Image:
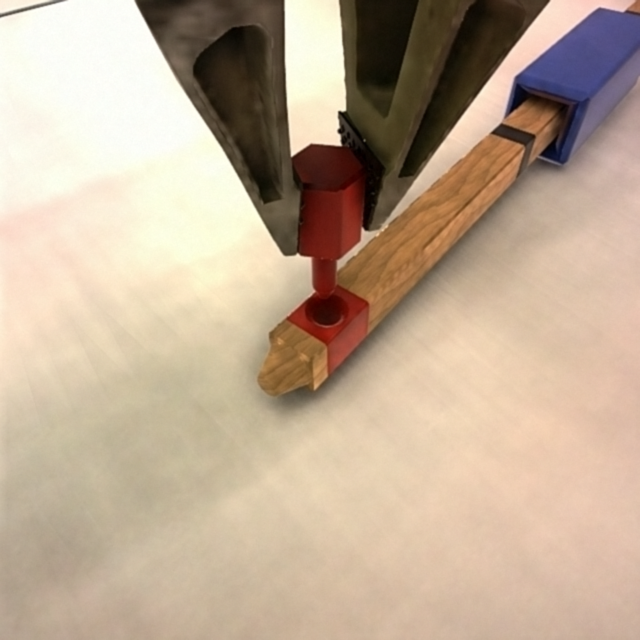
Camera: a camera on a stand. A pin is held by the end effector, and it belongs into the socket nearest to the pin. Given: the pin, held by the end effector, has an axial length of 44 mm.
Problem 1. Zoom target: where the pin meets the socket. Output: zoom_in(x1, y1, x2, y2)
zoom_in(230, 210, 370, 350)
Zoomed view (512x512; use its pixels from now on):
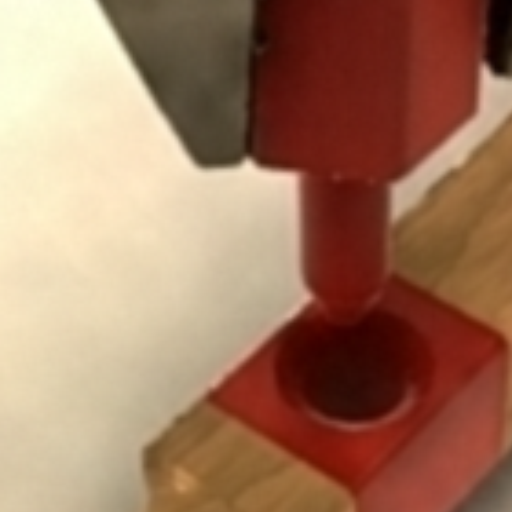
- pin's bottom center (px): (344, 313)
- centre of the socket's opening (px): (354, 365)
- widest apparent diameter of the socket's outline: 146 px
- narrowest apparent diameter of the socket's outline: 109 px
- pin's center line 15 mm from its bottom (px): (345, 175)
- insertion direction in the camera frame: [0.02, 0.65, 0.76]
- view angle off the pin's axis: 42°
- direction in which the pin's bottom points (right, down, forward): [0.00, 0.63, 0.77]
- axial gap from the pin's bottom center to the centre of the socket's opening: 3 mm
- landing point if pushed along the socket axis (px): (345, 336)
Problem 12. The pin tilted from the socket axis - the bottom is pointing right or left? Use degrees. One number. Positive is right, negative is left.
-1
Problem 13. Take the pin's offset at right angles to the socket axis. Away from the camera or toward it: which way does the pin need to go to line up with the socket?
toward
